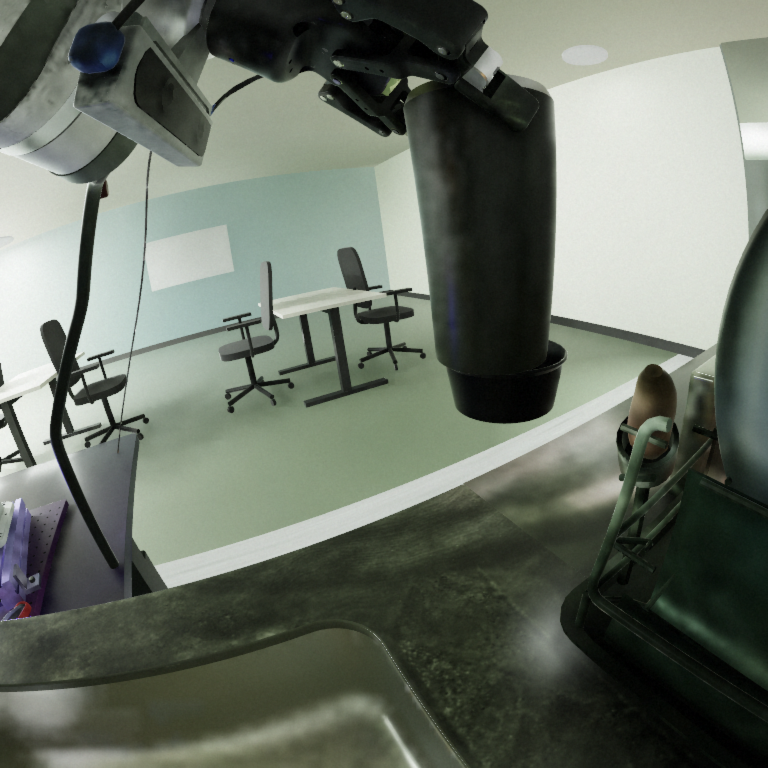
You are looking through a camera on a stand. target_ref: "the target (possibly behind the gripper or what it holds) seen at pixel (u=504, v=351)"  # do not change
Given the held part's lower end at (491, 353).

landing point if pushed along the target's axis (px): (491, 358)
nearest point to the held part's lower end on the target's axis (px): (504, 346)
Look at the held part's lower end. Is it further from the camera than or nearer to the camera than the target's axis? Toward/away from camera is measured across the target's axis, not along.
nearer
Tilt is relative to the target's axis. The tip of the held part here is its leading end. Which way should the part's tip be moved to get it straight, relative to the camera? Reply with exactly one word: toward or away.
toward
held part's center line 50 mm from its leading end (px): (489, 274)
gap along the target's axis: 3.3 mm
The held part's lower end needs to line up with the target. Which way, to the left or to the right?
right
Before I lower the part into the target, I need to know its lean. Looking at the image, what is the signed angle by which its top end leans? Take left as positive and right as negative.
-2°
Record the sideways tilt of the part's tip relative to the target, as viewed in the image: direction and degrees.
Left, 2°
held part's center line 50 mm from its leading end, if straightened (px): (486, 273)
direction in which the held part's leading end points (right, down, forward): [0.11, 0.91, 0.41]
